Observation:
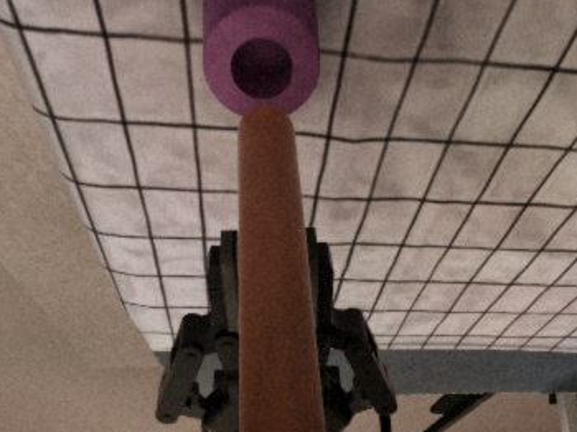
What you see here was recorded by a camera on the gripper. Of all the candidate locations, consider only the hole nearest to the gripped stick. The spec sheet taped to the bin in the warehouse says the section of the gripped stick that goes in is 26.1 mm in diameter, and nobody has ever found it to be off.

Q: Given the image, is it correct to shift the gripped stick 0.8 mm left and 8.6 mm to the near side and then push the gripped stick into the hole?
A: No. Tilt the gripped stick's tail end 15 degrees to the far side, pivoting on its leading end. Then make that move, and slide it straight in.
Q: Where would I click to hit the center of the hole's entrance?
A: (262, 69)
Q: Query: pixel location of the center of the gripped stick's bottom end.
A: (266, 134)
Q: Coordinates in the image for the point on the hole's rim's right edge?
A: (293, 69)
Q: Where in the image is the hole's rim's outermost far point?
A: (263, 98)
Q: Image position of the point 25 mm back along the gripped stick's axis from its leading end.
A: (267, 167)
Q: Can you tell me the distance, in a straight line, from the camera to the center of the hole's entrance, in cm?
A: 29.3 cm
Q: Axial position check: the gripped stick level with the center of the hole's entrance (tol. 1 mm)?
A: No
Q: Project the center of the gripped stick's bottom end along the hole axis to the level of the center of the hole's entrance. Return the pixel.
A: (264, 88)
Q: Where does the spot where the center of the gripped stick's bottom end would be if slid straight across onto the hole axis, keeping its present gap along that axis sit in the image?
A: (263, 117)
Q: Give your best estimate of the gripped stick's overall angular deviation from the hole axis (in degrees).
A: 15
